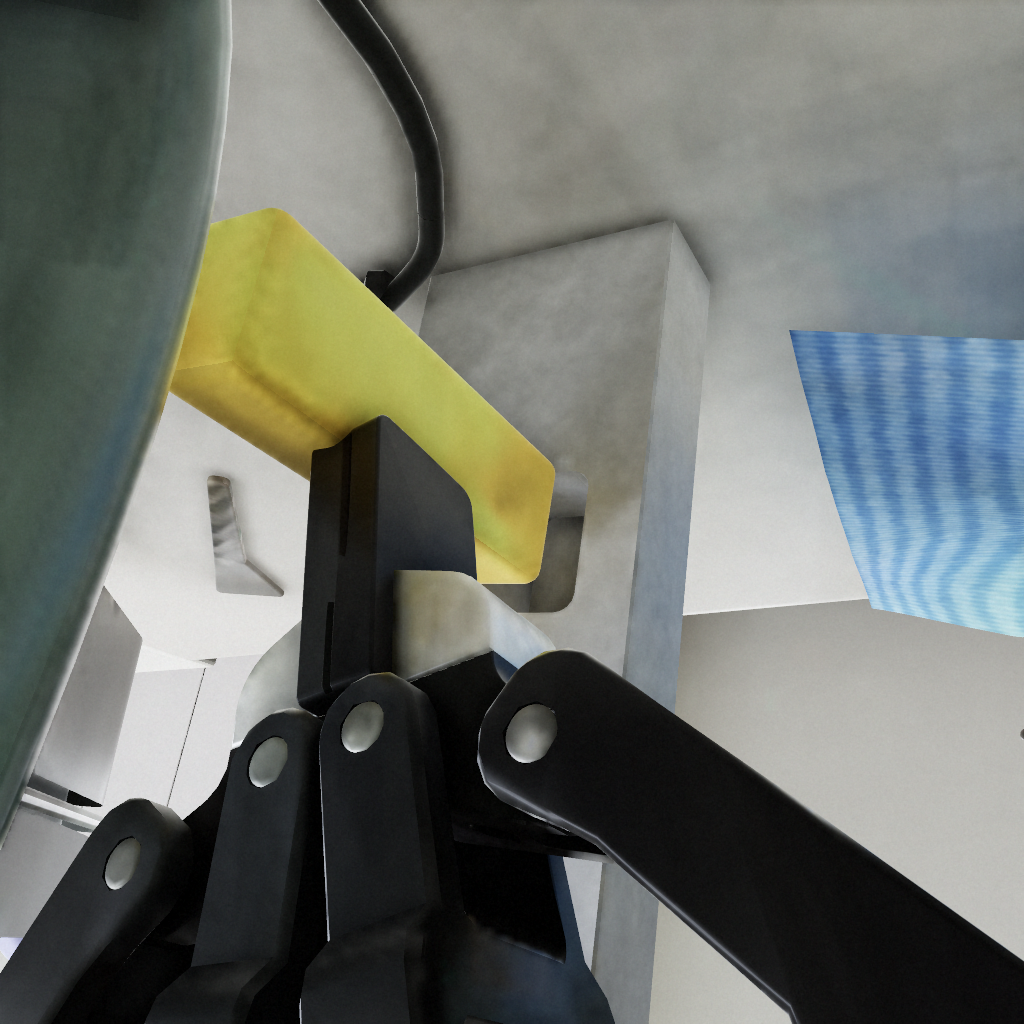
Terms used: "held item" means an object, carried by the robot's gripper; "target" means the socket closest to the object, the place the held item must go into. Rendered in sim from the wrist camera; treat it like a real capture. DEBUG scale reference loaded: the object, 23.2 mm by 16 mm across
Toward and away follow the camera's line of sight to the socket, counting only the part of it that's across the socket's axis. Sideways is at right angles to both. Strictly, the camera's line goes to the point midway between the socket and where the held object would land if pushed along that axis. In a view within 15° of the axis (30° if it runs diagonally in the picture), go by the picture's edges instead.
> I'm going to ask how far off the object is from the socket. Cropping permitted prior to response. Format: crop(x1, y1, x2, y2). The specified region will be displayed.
crop(170, 170, 790, 790)
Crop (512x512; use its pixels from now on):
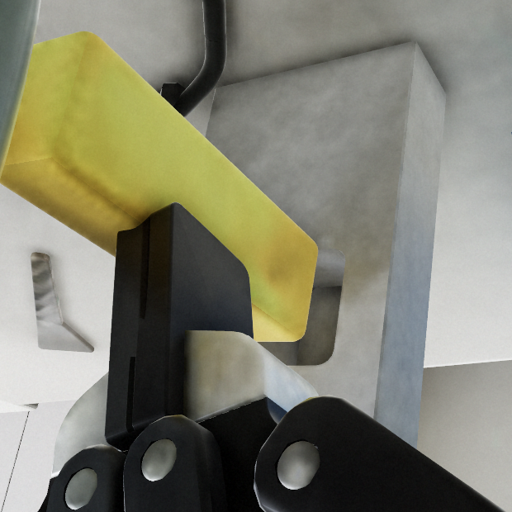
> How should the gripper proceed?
It's lined up and straight, so push it straight in.
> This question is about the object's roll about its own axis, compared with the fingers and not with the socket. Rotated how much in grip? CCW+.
-19°
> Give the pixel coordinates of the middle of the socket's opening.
(298, 306)
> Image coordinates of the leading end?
(284, 294)
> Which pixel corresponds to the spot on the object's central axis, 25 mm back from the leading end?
(220, 244)
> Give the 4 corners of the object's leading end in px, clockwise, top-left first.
(263, 250), (322, 245), (307, 343), (245, 344)
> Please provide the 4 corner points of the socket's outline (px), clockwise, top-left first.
(269, 255), (347, 246), (332, 364), (250, 367)
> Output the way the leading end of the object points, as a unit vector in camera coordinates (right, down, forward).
[0.49, 0.39, 0.78]
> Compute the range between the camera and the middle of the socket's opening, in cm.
17.8 cm
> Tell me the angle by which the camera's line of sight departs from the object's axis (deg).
38
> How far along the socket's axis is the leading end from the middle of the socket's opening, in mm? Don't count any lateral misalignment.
6.3 mm
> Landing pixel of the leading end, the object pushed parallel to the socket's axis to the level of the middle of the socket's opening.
(298, 306)
